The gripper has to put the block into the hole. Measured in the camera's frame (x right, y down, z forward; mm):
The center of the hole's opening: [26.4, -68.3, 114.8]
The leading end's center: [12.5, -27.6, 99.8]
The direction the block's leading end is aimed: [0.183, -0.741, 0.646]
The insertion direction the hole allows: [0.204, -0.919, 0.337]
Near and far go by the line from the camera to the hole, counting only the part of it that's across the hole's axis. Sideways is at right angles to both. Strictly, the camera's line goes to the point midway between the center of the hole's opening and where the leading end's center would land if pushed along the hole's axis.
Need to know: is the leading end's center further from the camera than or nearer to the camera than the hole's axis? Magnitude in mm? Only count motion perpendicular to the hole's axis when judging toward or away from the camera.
nearer, 0.2 mm
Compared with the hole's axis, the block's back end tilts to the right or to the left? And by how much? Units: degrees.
right, 1°
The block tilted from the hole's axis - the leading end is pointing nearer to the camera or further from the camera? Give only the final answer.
further
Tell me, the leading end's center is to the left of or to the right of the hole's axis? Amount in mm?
left, 4.7 mm
